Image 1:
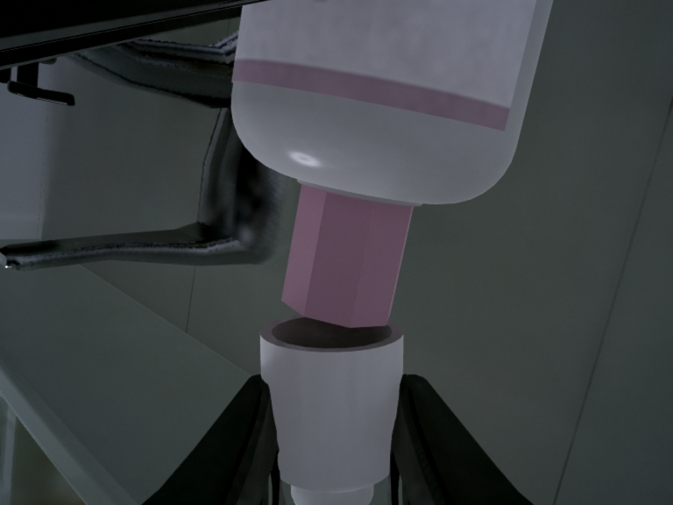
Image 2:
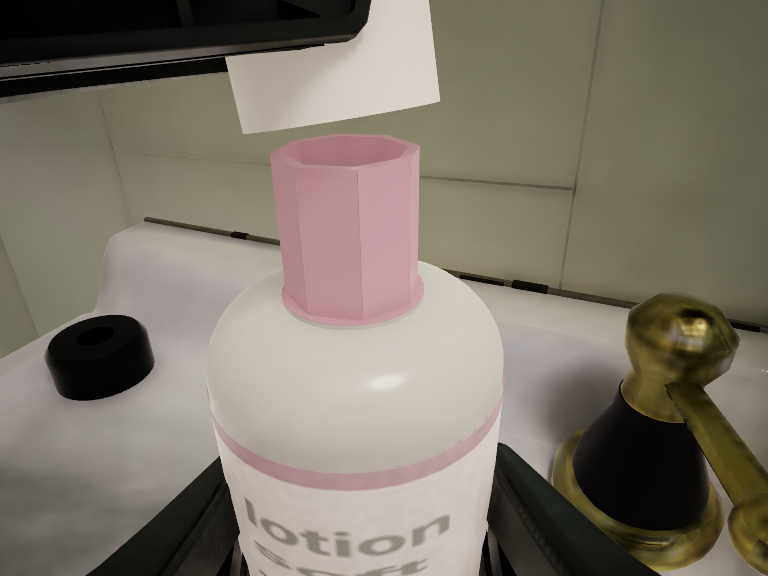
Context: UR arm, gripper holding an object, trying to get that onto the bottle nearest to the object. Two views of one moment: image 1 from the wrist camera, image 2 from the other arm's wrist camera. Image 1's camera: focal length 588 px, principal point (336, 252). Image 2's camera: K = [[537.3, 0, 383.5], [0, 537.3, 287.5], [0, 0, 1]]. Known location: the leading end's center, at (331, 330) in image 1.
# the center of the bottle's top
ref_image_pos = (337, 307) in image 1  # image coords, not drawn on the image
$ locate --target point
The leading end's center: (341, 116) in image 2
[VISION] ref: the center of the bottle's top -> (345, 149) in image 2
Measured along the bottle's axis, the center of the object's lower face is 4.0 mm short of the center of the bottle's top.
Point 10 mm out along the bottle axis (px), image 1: (326, 363)
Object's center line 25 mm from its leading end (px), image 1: (332, 471)
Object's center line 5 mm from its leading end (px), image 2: (334, 72)
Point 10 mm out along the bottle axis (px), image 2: (340, 62)
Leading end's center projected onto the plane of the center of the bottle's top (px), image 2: (343, 149)
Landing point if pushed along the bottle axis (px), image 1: (336, 307)
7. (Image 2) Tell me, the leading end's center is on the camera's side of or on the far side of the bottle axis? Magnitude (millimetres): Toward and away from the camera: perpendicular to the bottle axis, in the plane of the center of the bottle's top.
0 mm
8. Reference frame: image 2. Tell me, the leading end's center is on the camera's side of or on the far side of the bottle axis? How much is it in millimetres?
0 mm
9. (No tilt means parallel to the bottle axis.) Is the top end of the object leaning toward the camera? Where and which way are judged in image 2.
No
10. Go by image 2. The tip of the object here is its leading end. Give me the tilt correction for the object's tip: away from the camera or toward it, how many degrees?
Away from the camera, 9°
